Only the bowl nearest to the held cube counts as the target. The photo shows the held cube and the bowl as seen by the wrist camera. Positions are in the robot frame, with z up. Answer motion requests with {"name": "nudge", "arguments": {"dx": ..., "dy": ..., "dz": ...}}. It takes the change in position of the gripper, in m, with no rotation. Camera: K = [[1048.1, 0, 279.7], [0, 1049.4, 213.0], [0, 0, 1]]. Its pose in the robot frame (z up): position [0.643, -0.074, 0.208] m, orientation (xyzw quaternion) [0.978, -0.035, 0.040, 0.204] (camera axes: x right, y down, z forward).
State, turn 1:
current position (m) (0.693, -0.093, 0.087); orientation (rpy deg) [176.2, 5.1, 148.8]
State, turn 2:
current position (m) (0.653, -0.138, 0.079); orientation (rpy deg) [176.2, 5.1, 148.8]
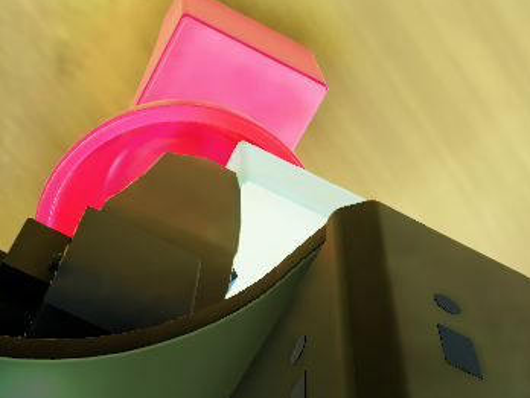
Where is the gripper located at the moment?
(0.653, -0.138, 0.079)
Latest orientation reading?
[176.2, 5.1, 148.8]
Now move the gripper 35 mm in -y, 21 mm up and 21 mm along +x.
{"name": "nudge", "arguments": {"dx": 0.021, "dy": -0.035, "dz": 0.021}}
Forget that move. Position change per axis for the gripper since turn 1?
(-0.040, -0.045, -0.008)
